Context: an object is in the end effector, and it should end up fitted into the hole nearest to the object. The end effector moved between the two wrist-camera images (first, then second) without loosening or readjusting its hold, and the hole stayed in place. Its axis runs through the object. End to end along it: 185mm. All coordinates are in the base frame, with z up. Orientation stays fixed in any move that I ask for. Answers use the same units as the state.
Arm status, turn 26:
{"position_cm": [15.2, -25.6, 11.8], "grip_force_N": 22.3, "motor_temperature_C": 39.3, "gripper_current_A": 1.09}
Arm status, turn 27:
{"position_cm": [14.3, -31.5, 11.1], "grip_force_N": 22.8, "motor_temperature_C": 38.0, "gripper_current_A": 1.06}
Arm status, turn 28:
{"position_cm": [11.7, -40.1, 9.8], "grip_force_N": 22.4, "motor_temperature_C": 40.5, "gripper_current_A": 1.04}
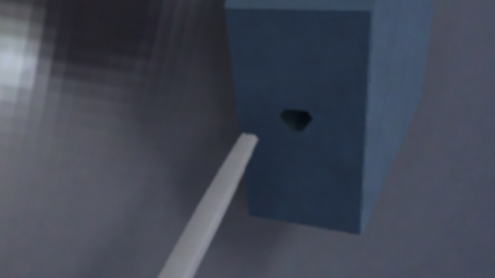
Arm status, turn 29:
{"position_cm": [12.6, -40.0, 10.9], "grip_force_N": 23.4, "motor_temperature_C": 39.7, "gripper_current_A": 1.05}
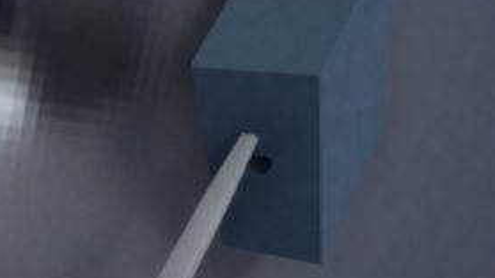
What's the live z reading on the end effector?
10.9 cm
